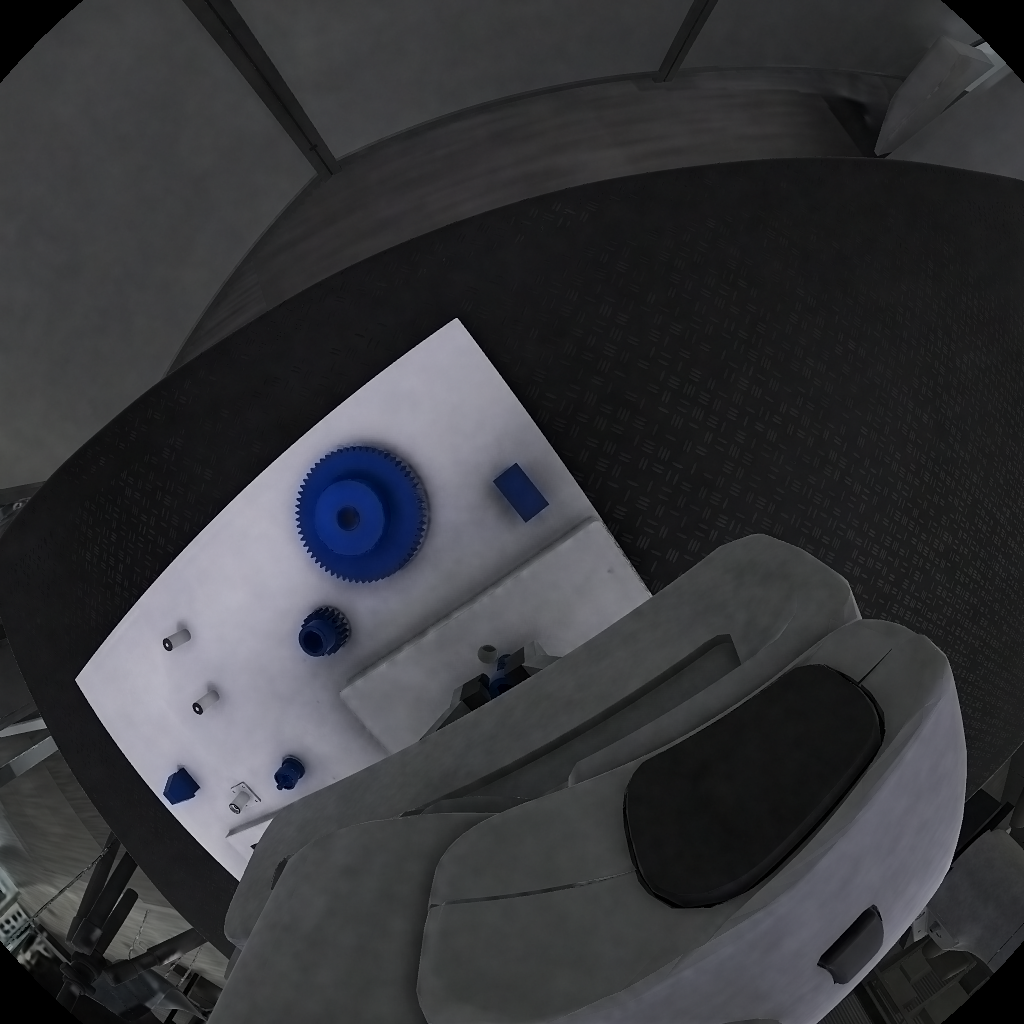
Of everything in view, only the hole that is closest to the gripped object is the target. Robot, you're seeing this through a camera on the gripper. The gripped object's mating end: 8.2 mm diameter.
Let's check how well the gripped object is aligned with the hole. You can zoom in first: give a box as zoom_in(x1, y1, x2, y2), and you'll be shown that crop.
zoom_in(460, 620, 560, 720)
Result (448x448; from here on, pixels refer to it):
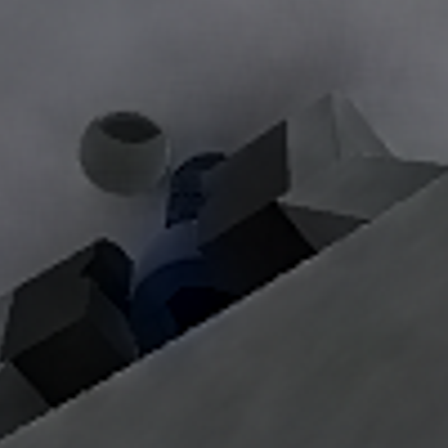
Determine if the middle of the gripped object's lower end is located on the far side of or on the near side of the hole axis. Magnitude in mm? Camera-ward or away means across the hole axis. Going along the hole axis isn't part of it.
Far side, 2 mm
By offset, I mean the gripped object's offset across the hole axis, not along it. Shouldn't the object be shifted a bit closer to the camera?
Yes
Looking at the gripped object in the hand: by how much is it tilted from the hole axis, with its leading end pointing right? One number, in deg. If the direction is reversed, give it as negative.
0.6
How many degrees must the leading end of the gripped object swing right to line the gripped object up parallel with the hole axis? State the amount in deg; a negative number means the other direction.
-0.6
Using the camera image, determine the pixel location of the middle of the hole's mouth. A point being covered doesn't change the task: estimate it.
[124, 154]
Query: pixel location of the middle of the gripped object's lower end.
[211, 188]
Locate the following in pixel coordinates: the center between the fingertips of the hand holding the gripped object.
[205, 251]
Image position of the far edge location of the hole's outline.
[120, 194]
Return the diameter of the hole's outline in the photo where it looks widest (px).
90 px
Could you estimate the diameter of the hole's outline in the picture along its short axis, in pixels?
80 px
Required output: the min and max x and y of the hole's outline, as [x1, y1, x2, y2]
[79, 113, 168, 194]
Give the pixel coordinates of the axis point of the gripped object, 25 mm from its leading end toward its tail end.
[201, 305]
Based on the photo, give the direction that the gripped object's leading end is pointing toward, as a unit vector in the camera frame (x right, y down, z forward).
[0.02, -0.11, 0.99]
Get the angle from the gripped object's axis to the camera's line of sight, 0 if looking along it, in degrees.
25.3°
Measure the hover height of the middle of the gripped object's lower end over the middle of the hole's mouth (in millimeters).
2 mm
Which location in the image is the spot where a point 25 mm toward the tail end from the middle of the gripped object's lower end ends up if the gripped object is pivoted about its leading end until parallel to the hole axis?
[205, 300]
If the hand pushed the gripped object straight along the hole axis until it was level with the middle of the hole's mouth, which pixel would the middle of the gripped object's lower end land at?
[211, 178]
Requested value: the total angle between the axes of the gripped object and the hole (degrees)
1.4°
